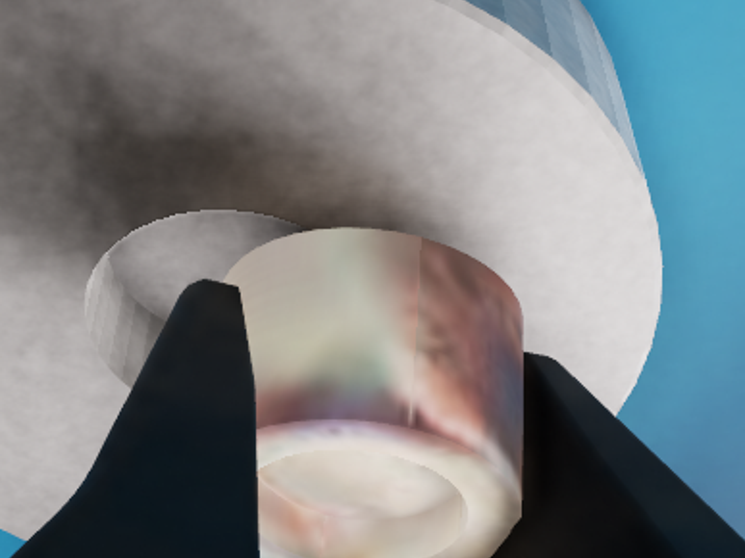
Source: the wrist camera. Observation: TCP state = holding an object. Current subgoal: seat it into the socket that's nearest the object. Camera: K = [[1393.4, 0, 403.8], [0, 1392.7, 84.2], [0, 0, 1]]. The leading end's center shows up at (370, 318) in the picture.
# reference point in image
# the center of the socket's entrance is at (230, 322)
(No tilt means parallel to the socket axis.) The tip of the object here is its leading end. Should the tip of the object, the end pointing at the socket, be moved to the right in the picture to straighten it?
No
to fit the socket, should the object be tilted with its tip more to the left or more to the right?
left
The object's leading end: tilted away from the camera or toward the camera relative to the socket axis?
Toward
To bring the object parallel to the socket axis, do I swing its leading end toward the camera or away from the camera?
Away
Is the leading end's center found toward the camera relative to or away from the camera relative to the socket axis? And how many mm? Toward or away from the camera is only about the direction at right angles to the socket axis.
6.4 mm toward
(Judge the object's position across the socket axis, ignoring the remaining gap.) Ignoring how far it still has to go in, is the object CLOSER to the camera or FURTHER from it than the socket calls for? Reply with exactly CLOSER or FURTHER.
CLOSER
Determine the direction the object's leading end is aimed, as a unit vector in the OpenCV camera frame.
[0.06, -0.74, 0.67]
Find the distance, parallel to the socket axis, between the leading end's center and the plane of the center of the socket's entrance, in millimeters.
5.6 mm
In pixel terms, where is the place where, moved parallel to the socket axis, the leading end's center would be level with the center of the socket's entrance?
(369, 265)
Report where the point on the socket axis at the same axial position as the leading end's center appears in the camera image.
(225, 375)
